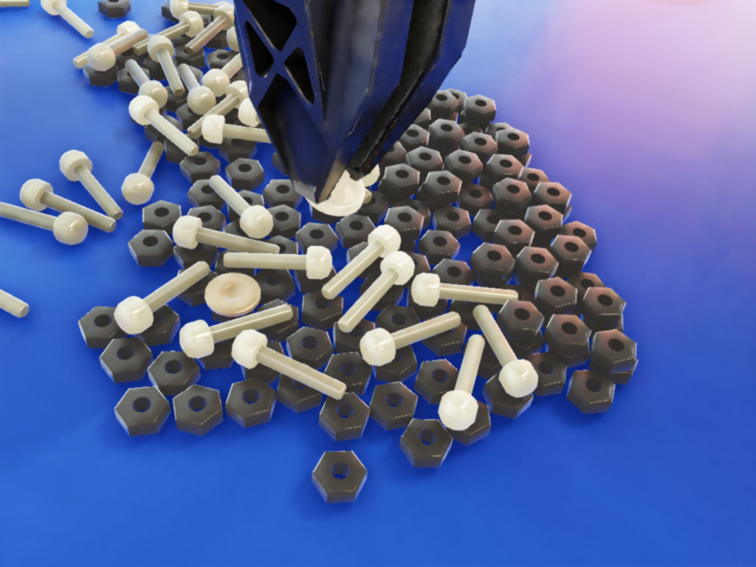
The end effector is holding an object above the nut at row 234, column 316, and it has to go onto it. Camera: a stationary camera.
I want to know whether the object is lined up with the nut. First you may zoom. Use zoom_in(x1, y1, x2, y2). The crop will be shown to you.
zoom_in(210, 150, 400, 340)
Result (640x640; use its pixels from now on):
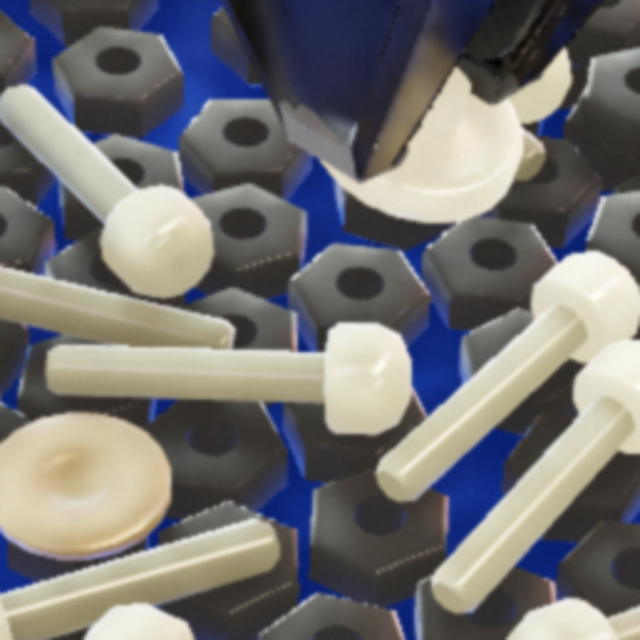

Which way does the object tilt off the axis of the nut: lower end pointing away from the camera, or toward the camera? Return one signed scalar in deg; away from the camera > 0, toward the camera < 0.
6

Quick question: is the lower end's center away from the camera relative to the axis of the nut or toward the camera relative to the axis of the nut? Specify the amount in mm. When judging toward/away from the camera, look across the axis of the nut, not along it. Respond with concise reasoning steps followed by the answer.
Lower end at x=414, y=142, nut at x=359, y=283
Gap along the axis ≈ 15.1 mm
Pushed straight on, it lands at x=399, y=340
Its miss has a component of 54.6 px toward the camera
Scale that way ≈ 11.56 px/mm
Offset = 54.6 / 11.56 = 4.7 mm
Final answer: 4.7 mm toward

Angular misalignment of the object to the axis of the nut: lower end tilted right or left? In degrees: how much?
11° left
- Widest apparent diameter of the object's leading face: 211 px
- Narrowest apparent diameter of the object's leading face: 146 px
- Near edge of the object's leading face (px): x=407, y=220
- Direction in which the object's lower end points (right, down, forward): [-0.29, 0.59, 0.76]
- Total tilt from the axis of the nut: 13°
